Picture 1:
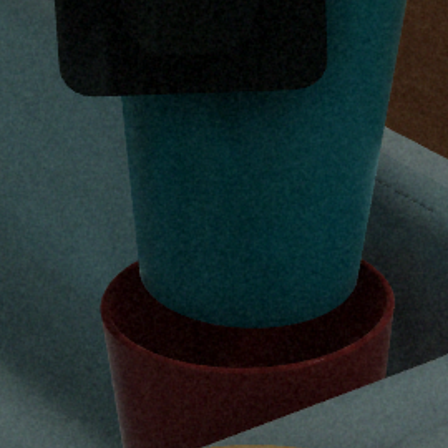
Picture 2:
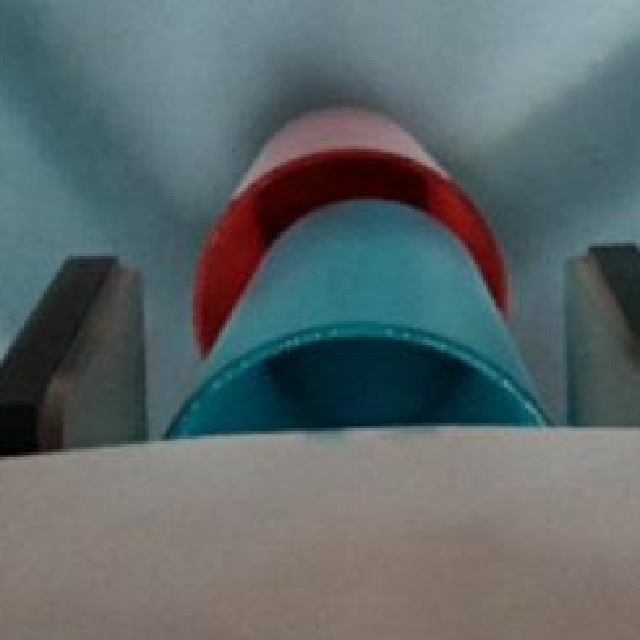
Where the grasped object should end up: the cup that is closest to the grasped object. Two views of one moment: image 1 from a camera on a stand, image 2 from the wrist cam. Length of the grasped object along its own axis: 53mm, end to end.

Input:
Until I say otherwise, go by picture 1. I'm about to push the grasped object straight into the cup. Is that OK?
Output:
Not yet. Swing the grasped object's tail end 2.8° to the left and 3.2° further from the camera, pivoting on its leading end. Then guide it straight in.
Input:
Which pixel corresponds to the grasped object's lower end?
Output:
[248, 271]
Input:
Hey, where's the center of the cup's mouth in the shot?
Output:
[247, 299]
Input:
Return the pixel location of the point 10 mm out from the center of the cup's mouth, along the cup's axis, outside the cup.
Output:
[246, 235]
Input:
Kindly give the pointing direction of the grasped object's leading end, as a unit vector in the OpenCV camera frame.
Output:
[-0.05, 0.89, 0.45]
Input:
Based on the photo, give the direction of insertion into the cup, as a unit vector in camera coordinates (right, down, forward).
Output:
[0.01, 0.91, 0.41]
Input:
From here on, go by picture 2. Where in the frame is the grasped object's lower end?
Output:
[367, 313]
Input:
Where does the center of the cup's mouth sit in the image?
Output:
[351, 304]
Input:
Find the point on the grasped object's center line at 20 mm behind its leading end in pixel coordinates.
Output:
[365, 381]
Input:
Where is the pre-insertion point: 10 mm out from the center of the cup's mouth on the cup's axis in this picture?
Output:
[353, 330]
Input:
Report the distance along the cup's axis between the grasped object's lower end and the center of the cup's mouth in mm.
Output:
3.3 mm
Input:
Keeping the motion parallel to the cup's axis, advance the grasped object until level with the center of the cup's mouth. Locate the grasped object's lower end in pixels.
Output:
[366, 305]
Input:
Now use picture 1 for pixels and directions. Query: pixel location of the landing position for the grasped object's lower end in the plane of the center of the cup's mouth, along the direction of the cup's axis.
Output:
[249, 292]
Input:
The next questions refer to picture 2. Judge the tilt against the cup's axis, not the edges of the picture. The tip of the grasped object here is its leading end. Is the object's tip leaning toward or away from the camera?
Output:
It's leaning toward the camera.
